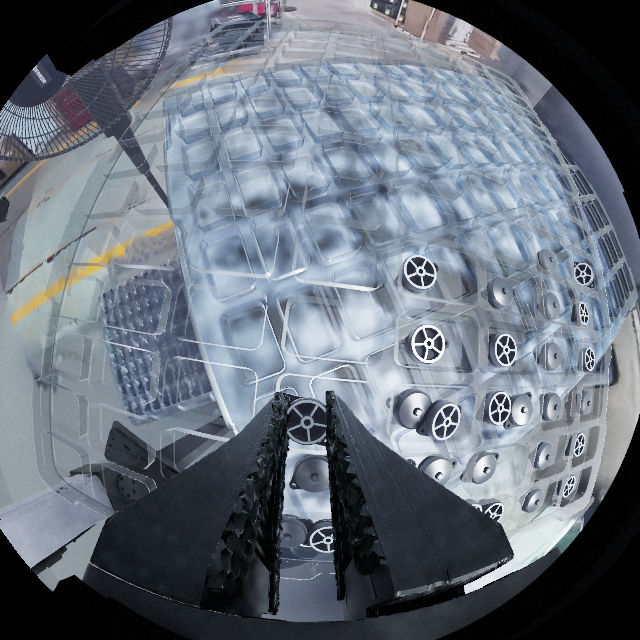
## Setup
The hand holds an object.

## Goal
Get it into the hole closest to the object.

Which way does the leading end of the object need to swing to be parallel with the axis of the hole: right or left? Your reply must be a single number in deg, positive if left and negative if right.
1
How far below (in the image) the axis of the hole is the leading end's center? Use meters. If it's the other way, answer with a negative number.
0.0041
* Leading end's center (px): [307, 419]
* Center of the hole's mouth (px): [325, 409]
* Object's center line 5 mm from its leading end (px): [307, 421]
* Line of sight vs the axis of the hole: 10°
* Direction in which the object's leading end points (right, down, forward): [-0.05, 0.21, 0.98]
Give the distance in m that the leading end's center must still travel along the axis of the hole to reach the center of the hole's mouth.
Can't tell exactly when looking along the axis: probably 0.0000 to 0.0110 m. A side view would help.
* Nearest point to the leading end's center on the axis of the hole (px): [325, 409]
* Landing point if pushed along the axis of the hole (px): [307, 419]
